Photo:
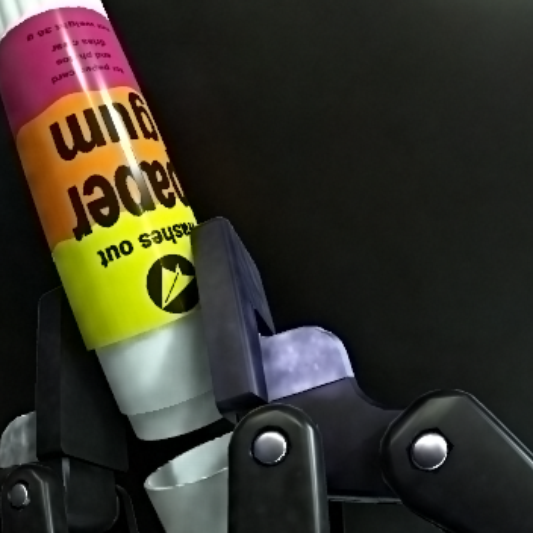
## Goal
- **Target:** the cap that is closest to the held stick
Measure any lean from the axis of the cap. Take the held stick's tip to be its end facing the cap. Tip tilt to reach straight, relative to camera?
7° toward the camera.
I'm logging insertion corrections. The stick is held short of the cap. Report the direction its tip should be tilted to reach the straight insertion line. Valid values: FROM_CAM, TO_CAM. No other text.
TO_CAM
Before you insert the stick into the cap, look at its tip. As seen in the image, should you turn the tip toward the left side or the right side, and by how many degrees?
The right side, 3 degrees
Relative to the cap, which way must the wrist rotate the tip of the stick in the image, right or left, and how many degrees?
Right, 3 degrees
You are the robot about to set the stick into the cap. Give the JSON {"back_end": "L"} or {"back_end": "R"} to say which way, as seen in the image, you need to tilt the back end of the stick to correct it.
{"back_end": "L"}
